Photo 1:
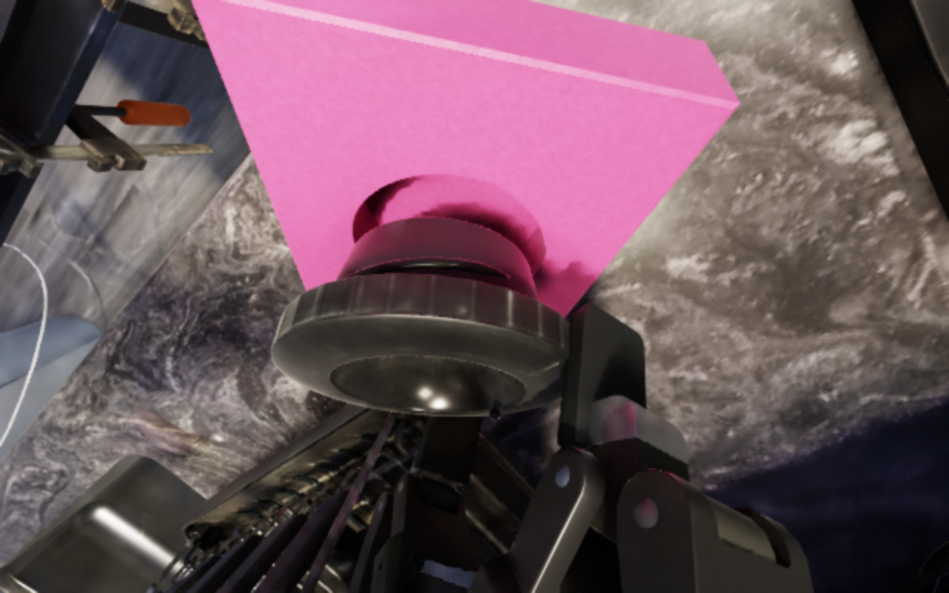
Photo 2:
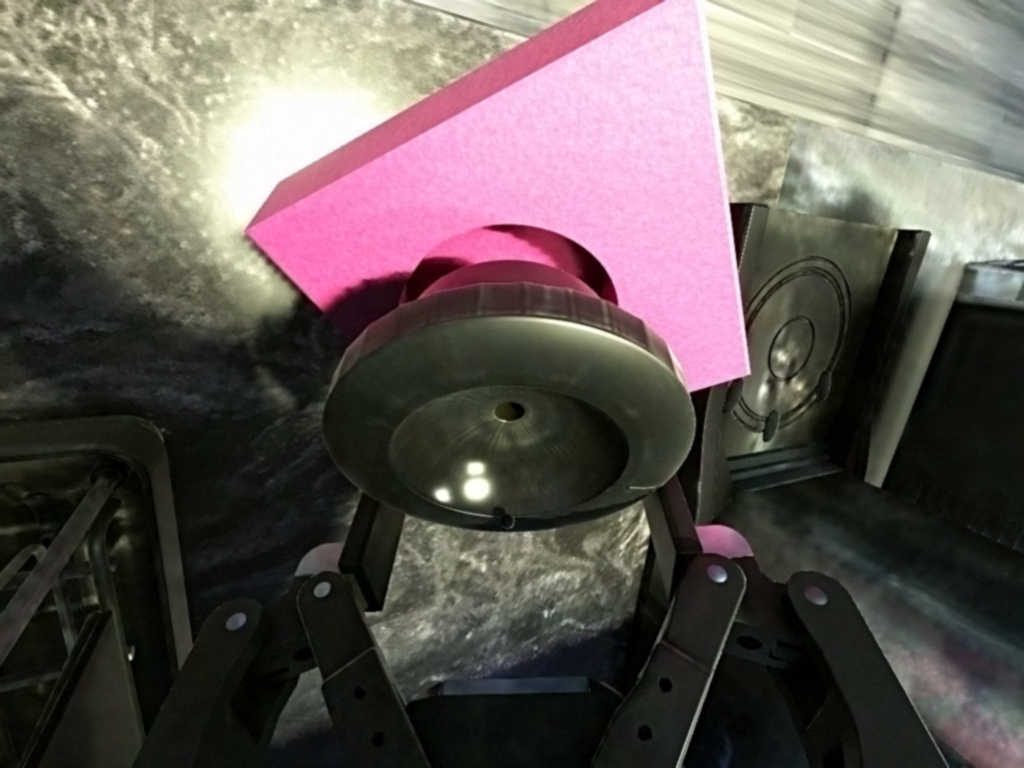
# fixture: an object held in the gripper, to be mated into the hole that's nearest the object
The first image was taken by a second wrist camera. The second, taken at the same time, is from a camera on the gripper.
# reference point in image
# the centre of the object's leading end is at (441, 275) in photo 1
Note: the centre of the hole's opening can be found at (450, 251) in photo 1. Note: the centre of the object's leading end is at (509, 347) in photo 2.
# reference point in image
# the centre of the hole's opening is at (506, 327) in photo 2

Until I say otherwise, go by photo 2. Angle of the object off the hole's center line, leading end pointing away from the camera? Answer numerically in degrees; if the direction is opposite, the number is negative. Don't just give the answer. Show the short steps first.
If it were straight, the object would be seen about 43° from end-on
It's seen about 44° from end-on
Its tail end leans 44 - 43 = 1° away from the camera, so its leading end points towards the camera
=> -1

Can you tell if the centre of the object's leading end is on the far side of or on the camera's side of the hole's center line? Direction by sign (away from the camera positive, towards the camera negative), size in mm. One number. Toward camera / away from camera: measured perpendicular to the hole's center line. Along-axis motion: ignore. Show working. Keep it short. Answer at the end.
Photo 2: leading end at (509, 347), hole at (506, 327)
Photo 1: leading end at (441, 275), hole at (450, 251)
Let g be the gap along the axis, d the offset away from photo 2's camera, and s the offset to the right in photo 2
s ≈ 0.5 mm
In photo 2 it looks 6.3 mm out along the axis: 0.65 g + 0.76 d = 6.3
In photo 1 it looks -2.5 mm across the axis (right is positive): 0.89 d + 0.46 s = -2.5
Solving: g = 13.3 mm, d = -3.1 mm
=> -3.1

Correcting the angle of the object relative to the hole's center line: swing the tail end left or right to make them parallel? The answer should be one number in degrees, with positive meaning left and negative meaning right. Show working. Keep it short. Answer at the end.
Leading end at (509, 347)
30 mm back along its center line: (509, 425)
If it were straight, that would be at (512, 424)
The difference has a component of 2.9 px left
At about 3.74 px/mm, that's 2.9 / 3.74 = 0.8 mm
Its tail end leans asin(0.8 / 30) = 2° that way, so its leading end points right
=> -2

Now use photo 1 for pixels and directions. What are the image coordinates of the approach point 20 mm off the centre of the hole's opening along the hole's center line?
(446, 294)

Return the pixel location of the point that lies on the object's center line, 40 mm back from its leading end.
(430, 383)

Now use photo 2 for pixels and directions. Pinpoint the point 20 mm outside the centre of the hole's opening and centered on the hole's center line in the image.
(508, 369)

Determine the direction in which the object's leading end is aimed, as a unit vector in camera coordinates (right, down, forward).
[-0.01, -0.75, 0.67]

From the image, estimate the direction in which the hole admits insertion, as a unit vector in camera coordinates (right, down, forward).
[-0.03, -0.73, 0.68]

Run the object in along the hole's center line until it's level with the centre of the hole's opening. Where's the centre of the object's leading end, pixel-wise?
(508, 320)

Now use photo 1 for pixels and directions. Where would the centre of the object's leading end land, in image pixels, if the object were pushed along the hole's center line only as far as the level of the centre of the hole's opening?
(444, 247)
